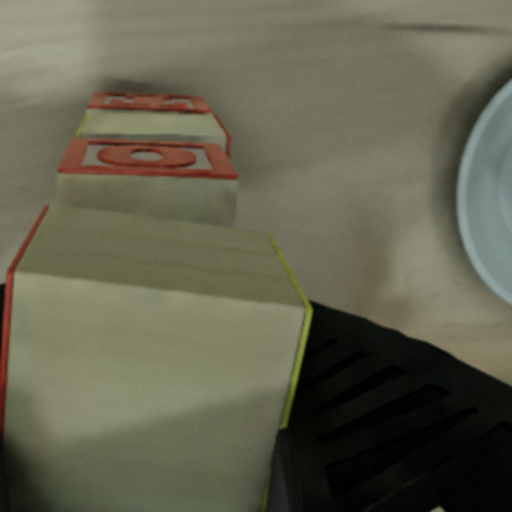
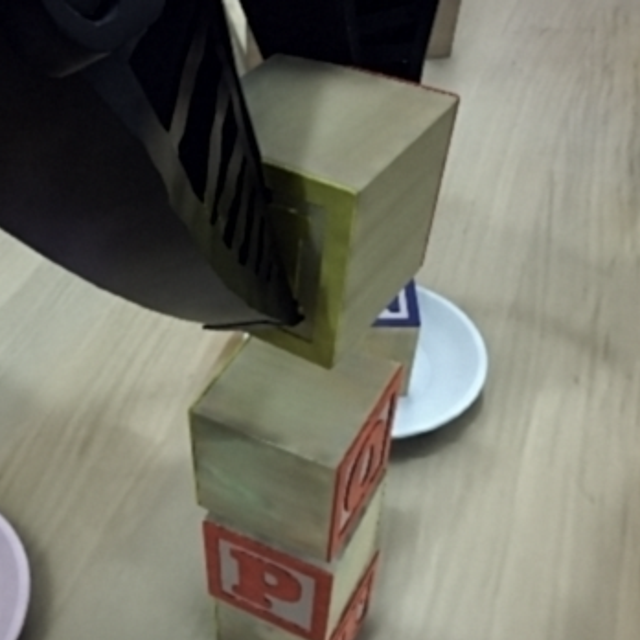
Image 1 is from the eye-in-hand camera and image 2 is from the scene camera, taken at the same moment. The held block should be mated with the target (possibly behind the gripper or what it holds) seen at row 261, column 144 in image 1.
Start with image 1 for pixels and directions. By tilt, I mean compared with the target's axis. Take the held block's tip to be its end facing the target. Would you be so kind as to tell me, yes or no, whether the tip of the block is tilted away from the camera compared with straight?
Yes

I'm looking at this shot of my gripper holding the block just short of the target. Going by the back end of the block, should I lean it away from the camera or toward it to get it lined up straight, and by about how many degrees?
Away from the camera, 2°

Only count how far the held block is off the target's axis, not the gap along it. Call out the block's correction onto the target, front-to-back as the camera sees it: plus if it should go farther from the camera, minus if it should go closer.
-0.6 mm

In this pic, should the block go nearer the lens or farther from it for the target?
Nearer

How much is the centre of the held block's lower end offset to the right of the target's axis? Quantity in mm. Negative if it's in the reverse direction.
-0.1

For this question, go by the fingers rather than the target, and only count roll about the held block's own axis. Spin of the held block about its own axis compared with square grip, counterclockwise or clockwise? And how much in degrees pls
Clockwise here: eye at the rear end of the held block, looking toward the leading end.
7° clockwise

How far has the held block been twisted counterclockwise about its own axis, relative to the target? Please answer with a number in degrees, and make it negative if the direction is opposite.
-5

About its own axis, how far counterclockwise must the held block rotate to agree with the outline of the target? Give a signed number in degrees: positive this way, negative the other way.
5
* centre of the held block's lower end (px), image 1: (144, 319)
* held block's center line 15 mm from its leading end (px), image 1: (143, 365)
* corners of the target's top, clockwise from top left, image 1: (55, 167), (239, 174), (225, 347), (55, 342)
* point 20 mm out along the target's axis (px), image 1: (145, 307)
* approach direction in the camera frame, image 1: [-0.02, -0.37, 0.93]
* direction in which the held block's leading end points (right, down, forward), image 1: [0.00, -0.35, 0.94]
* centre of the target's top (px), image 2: (297, 386)
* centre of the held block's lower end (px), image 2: (299, 284)
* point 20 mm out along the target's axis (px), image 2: (302, 300)
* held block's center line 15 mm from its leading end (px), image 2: (306, 202)
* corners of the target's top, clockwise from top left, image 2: (261, 316), (406, 364), (341, 471), (185, 409)
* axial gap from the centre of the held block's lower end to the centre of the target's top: 22.9 mm
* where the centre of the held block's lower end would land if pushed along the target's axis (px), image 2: (294, 385)
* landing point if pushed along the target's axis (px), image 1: (143, 264)
